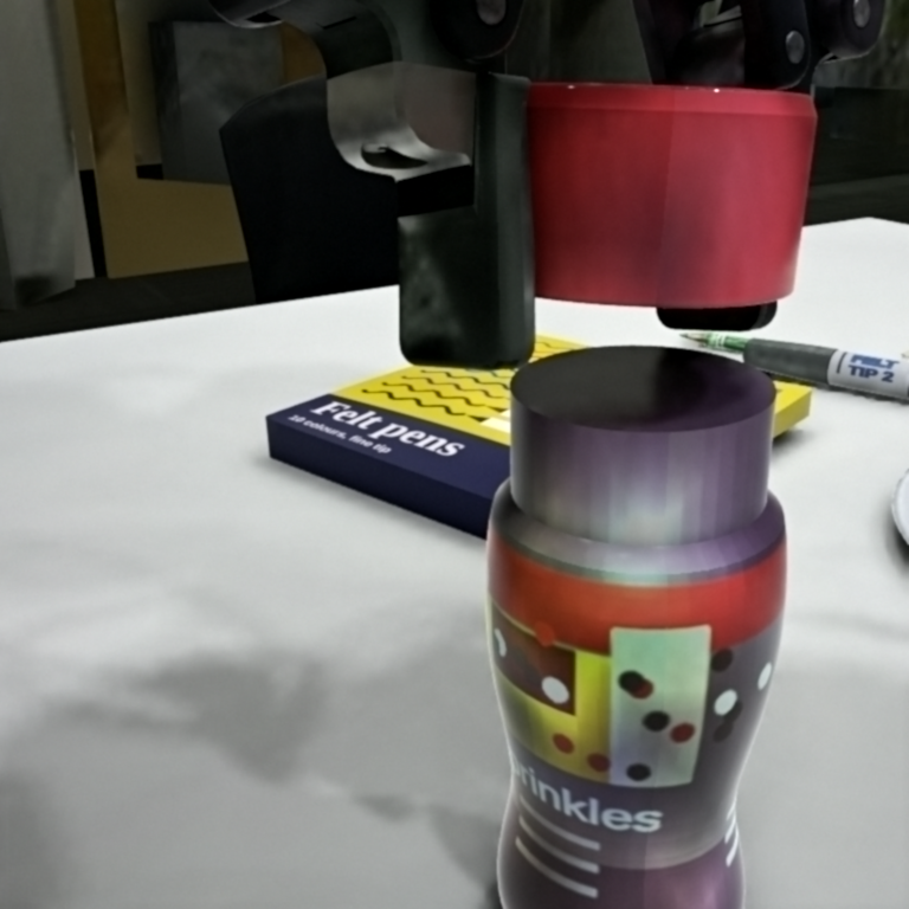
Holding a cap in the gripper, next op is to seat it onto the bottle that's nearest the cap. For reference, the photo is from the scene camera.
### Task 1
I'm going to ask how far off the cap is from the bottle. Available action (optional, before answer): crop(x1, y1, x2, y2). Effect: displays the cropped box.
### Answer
crop(400, 40, 900, 540)
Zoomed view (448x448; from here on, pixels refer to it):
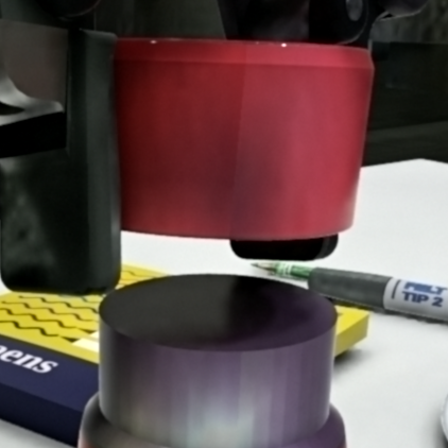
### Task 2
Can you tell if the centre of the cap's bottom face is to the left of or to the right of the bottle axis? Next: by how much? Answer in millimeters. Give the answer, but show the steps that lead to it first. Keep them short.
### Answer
Bottom at (198, 214), bottle at (216, 306)
Gap along the axis ≈ 16.7 mm
Pushed straight on, it lands at (195, 308)
Its miss has a component of 21.1 px left
Scale that way ≈ 5.73 px/mm
Offset = 21.1 / 5.73 = 3.7 mm
So: left, 3.7 mm
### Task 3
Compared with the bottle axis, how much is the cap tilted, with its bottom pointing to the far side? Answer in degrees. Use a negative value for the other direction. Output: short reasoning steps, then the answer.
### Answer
If it were straight, the cap would be seen about 77° from end-on
It's seen about 82° from end-on
Its top leans 82 - 77 = 5° to the far side, so its bottom points to the near side
So: -5
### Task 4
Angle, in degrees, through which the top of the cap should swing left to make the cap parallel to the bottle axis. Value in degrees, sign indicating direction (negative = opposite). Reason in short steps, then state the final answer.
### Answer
Bottom at (198, 214)
20 mm back along its center line: (208, 92)
If it were straight, that would be at (203, 92)
The difference has a component of 5.0 px right
At about 6.21 px/mm, that's 5.0 / 6.21 = 0.8 mm
Its top leans asin(0.8 / 20) = 2° that way, so its bottom points left
So: 2
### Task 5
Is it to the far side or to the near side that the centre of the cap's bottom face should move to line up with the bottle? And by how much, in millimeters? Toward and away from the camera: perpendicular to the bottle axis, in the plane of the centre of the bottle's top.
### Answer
far side, 1.0 mm
